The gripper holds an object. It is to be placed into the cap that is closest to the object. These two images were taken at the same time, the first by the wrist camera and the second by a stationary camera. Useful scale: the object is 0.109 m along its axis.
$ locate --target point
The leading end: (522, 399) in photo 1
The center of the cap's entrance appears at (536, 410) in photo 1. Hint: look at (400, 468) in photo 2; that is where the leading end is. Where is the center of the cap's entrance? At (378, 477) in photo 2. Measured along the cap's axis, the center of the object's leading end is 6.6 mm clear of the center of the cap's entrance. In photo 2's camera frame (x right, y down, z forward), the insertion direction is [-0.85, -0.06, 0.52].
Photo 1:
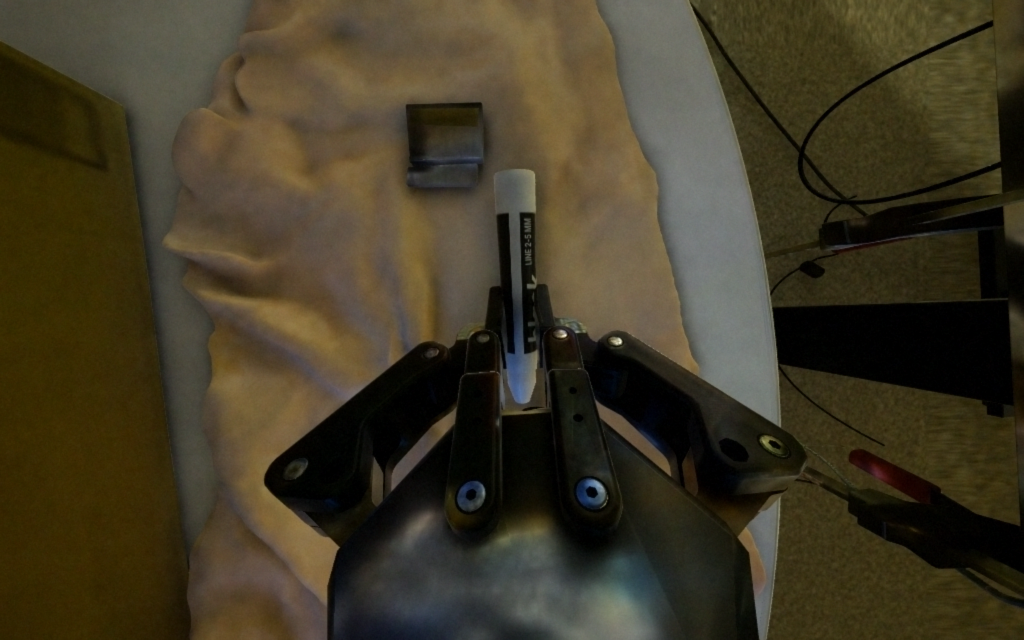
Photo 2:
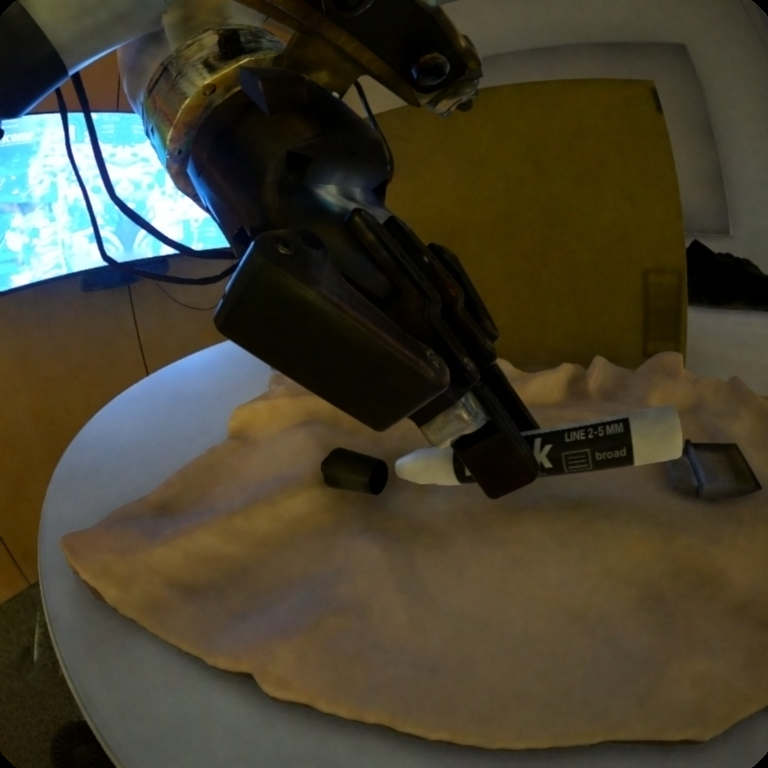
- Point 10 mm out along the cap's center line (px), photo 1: (536, 392)
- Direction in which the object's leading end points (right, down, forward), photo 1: [0.04, 0.97, 0.25]
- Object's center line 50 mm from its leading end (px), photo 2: (515, 456)
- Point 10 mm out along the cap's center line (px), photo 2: (399, 482)
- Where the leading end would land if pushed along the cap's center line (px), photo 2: (387, 465)
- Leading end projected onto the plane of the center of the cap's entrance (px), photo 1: (522, 412)
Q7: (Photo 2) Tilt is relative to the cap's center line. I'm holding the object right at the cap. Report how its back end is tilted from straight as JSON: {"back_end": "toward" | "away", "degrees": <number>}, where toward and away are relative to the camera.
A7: {"back_end": "toward", "degrees": 7.5}
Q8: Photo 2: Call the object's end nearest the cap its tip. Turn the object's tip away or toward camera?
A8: toward
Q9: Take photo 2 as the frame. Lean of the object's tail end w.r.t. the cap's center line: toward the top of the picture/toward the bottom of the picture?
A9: Up
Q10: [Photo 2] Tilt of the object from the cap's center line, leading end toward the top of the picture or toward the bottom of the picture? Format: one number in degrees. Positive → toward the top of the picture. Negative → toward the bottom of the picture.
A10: -12.5
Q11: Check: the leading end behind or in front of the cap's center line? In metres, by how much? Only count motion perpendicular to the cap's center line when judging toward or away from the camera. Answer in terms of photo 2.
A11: Behind, 0.0048 m
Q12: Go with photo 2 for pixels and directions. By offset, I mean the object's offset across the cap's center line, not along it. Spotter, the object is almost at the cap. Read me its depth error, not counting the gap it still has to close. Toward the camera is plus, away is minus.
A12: -4.8 mm
